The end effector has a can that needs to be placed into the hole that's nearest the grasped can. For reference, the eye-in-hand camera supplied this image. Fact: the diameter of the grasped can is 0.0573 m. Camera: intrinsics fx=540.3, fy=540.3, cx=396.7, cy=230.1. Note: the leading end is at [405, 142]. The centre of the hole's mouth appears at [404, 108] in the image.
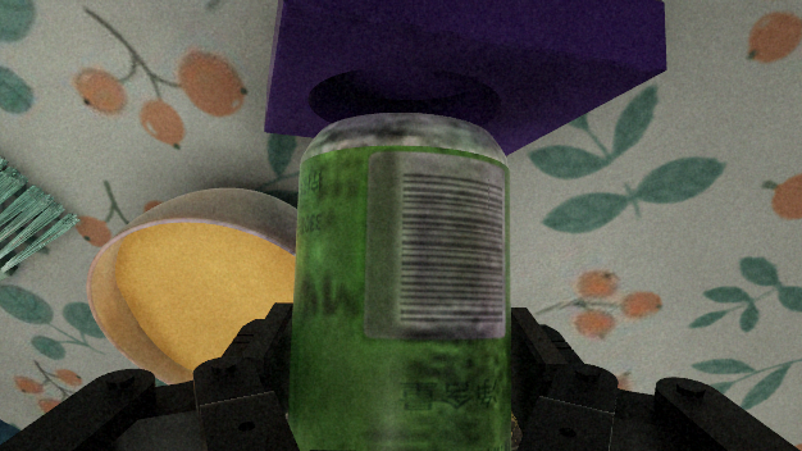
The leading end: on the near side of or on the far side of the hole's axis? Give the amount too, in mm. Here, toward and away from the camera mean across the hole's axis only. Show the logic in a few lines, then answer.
Leading end at [405, 142], hole at [404, 108]
Gap along the axis ≈ 15.6 mm
Pushed straight in, it lands at [406, 88]
Its miss has a component of 19.2 px to the near side
Scale that way ≈ 1.27 px/mm
Offset = 19.2 / 1.27 = 15.1 mm
Final answer: Near side, 15.1 mm

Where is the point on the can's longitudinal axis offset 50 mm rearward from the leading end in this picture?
[401, 323]

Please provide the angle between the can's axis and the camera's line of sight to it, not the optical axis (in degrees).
73°

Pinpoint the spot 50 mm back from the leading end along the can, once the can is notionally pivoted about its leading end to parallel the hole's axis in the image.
[399, 323]

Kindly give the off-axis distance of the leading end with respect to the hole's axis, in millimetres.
15.1 mm
